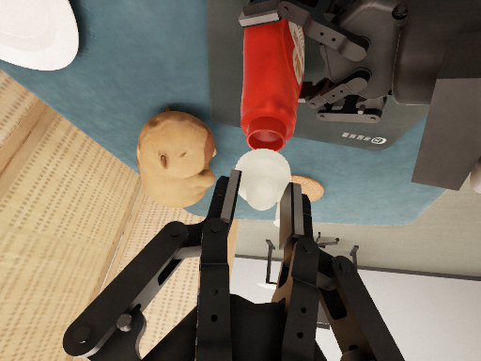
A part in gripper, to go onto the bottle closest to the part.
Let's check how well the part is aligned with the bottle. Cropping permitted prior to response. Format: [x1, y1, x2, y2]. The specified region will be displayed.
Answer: [200, 90, 360, 250]
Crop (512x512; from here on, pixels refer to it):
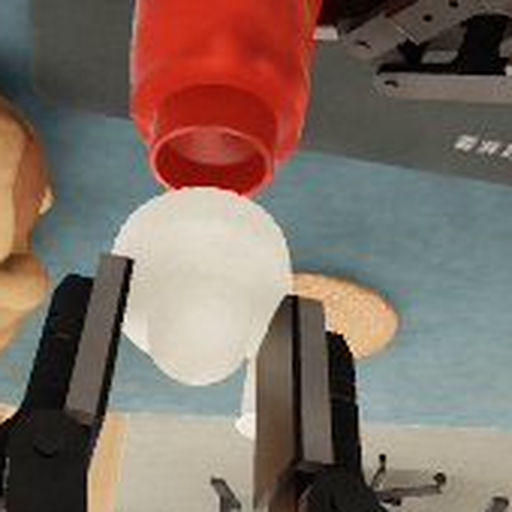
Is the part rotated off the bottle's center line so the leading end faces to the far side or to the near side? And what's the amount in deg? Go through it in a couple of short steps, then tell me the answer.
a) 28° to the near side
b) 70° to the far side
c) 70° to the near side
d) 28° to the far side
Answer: If it were straight, the part would be seen about 61° from end-on
It's seen about 33° from end-on
Its rear end leans 61 - 33 = 28° to the near side, so its leading end points to the far side
Answer: d
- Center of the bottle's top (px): (210, 166)
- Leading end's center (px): (199, 264)
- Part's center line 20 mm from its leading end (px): (198, 319)
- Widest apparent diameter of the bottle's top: 129 px
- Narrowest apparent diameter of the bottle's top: 77 px
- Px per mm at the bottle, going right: 4.3
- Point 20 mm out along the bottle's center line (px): (202, 239)
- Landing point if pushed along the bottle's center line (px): (210, 166)
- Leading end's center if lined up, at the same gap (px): (199, 264)
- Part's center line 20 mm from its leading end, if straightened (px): (190, 348)
